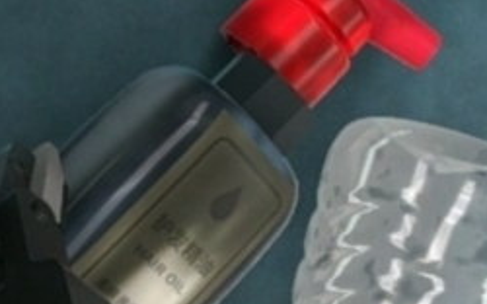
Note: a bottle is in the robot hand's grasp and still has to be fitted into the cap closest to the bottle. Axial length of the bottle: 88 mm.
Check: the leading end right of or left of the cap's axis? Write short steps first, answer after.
Leading end at x=278, y=87, cap at x=263, y=70
Gap along the axis ≈ 1.9 mm
Pushed straight in, it lands at x=284, y=81
Its miss has a component of 22.4 px right
Scale that way ≈ 3.95 px/mm
Offset = 22.4 / 3.95 = 5.7 mm
Answer: Right

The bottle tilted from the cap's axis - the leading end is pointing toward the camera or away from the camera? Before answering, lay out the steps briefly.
If it were straight, the bottle would be seen about 83° from end-on
It's seen about 79° from end-on
Its rear end leans 83 - 79 = 4° toward the camera, so its leading end points away from the camera
Answer: Away

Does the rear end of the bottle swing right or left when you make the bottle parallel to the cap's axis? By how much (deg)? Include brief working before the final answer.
Leading end at x=278, y=87
50 mm back along its center line: x=130, y=237
If it were straight, that would be at x=133, y=238
The difference has a component of 2.8 px left
At about 4.28 px/mm, that's 2.8 / 4.28 = 0.7 mm
Its rear end leans asin(0.7 / 50) = 1° that way, so its leading end points right
Answer: Right, 1°

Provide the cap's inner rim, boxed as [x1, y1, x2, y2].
[225, 32, 301, 107]

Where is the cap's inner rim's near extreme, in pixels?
x=267, y=64

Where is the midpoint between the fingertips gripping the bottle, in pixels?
x=97, y=264

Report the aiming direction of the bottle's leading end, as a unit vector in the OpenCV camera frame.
[0.70, -0.69, 0.20]
